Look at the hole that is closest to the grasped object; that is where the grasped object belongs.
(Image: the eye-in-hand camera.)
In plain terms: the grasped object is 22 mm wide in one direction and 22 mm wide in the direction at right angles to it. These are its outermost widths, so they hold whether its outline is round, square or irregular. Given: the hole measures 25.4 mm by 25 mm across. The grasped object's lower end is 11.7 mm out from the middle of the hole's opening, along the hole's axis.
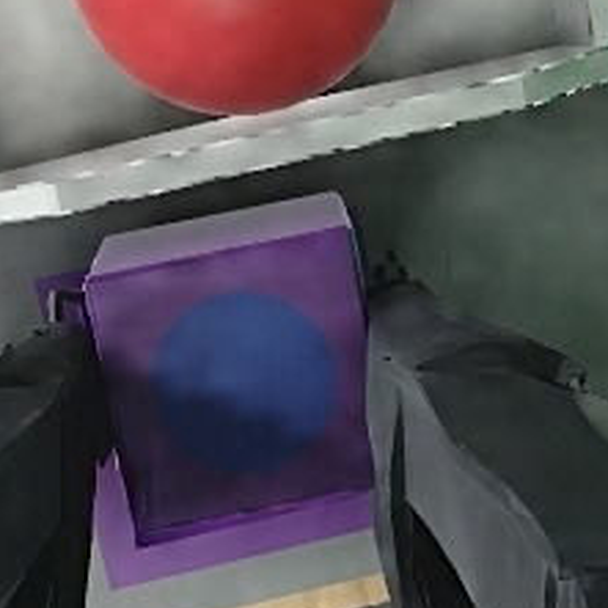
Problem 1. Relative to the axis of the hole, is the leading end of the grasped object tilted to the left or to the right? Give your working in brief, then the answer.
Leading end at (243, 330)
20 mm back along its center line: (243, 378)
If it were straight, that would be at (263, 368)
The difference has a component of 19.3 px to the left
At about 12.22 px/mm, that's 19.3 / 12.22 = 1.6 mm
Its tail end leans asin(1.6 / 20) = 5° that way, so its leading end points to the right
=> right
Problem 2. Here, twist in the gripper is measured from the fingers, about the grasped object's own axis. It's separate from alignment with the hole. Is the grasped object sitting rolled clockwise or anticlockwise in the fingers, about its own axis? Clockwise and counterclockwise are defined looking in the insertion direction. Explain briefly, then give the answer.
Across its leading end, its midline runs from (125, 353) to (361, 306)
Square in the fingers, that would run from (123, 333) to (363, 326)
So it's rolled about 10° anticlockwise
=> anticlockwise
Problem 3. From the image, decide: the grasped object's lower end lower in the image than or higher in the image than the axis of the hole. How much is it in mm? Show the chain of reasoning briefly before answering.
Leading end at (243, 330), hole at (231, 401)
Gap along the axis ≈ 11.7 mm
Pushed straight in, it lands at (233, 311)
Its miss has a component of 89.9 px toward the top of the picture
Scale that way ≈ 10.08 px/mm
Offset = 89.9 / 10.08 = 8.9 mm
=> 8.9 mm higher
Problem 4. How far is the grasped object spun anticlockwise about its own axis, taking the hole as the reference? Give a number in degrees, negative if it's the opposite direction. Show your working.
Across its leading end, its midline runs from (125, 353) to (361, 306)
Matched to the hole, that would run from (125, 353) to (361, 306)
So it's rolled about 0°
=> 0
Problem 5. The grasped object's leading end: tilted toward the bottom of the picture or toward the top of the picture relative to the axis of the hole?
up
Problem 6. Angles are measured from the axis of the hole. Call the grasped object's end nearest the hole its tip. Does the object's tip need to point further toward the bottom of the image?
Yes
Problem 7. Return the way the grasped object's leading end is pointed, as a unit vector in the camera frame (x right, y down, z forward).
[-0.02, -0.22, 0.97]
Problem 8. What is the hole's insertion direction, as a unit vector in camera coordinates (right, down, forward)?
[-0.10, -0.18, 0.98]
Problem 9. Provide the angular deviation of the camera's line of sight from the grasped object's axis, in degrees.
11
